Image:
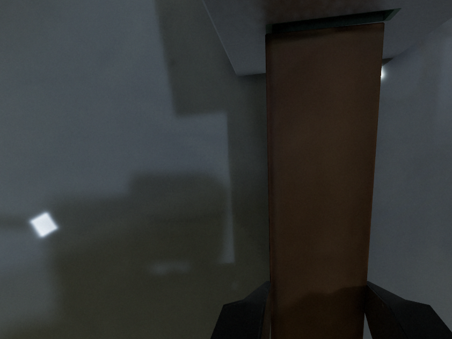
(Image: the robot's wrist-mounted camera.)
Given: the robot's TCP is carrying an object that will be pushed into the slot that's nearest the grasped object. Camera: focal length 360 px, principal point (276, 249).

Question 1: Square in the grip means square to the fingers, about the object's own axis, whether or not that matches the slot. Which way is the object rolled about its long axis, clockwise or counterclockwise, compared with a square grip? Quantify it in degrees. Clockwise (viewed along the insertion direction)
counterclockwise, 5.9 degrees

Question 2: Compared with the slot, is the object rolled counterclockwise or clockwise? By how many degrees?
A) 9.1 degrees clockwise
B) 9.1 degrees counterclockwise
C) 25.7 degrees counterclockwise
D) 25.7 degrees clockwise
B

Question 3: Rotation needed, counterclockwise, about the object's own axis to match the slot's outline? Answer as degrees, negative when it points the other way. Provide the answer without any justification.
-9.1

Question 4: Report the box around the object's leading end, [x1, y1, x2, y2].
[265, 21, 384, 36]

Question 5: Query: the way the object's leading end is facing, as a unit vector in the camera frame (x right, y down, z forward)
[-0.02, -0.95, -0.30]

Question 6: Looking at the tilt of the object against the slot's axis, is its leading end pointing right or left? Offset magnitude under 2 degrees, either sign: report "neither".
right

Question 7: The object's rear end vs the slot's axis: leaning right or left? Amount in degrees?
left, 5.7 degrees

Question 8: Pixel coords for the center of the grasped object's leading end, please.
(323, 29)

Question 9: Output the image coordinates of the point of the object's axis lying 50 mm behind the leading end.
(320, 198)

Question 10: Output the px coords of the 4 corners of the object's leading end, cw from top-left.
(265, 28), (384, 21), (380, 30), (269, 36)

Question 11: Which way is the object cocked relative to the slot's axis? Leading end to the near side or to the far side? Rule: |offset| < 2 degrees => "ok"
ok

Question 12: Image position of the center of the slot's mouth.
(330, 22)

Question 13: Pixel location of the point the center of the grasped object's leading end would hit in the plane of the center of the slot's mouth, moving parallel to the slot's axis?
(323, 23)
